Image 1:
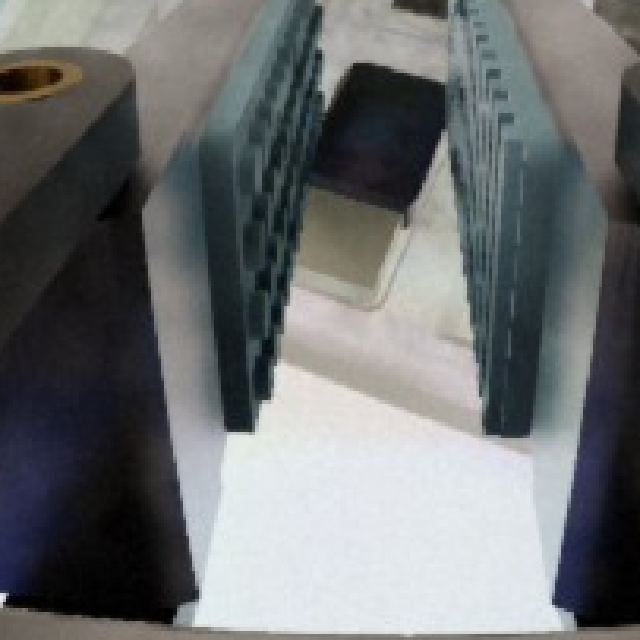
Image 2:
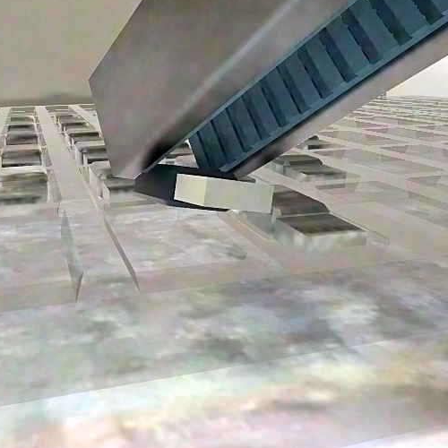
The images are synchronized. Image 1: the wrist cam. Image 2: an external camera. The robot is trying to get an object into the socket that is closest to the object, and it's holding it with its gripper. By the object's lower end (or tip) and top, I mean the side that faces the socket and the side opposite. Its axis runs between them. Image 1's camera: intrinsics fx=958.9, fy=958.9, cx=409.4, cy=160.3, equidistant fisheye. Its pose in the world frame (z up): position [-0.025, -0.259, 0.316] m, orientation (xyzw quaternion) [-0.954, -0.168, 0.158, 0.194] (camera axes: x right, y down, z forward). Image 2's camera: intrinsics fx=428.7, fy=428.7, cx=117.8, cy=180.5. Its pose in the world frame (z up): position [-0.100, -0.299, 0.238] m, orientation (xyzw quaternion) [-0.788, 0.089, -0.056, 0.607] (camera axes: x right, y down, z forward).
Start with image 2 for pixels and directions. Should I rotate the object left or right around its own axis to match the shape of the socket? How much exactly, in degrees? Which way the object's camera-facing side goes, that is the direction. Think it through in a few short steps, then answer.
Across its lower end, its midline runs from (156, 203) to (225, 210)
Matched to the socket, that would run from (154, 202) to (227, 210)
So it's rolled about 6° right
=> Left, 6°
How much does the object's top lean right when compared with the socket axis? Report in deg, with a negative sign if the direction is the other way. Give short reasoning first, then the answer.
Lower end at (191, 207)
10 mm back along its center line: (198, 153)
If it were straight, that would be at (193, 153)
The difference has a component of 6.3 px right
At about 5.59 px/mm, that's 6.3 / 5.59 = 1.1 mm
Its top leans asin(1.1 / 10) = 6° that way, so its lower end points left
=> 6
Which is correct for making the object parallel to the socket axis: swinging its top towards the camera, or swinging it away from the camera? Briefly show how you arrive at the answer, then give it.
If it were straight, the object would be seen about 72° from end-on
It's seen about 86° from end-on
Its top leans 86 - 72 = 14° away from the camera, so its lower end points towards the camera
=> Towards
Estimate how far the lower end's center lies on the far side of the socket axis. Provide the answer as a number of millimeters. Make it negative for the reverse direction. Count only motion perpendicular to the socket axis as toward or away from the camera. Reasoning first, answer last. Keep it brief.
Image 2: lower end at (191, 207), socket at (162, 226)
Image 1: lower end at (366, 191), socket at (360, 170)
Let g be the gap along the axis, d the offset away from image 2's camera, and s the offset to the right in image 2
s ≈ 5.5 mm
In image 2 it looks 3.7 mm out along the axis: 0.93 g + 0.36 d - 0.01 s = 3.7
In image 1 it looks -0.8 mm across the axis (right is positive): 0.96 d + 0.26 s = -0.8
Solving: g = 4.9 mm, d = -2.3 mm
=> -2.3
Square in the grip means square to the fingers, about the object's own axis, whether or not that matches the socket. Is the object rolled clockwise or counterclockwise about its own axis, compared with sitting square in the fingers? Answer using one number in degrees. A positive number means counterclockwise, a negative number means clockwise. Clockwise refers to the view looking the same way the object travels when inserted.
-18
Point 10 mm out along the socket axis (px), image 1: (337, 135)
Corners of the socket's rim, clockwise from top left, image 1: (348, 44), (477, 76), (374, 315), (241, 266)
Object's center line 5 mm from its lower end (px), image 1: (365, 170)
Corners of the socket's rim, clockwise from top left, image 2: (98, 204), (179, 197), (252, 258), (135, 272)
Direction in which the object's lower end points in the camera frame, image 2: [-0.13, 0.99, 0.03]
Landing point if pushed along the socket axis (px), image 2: (191, 232)
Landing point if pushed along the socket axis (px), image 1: (377, 207)
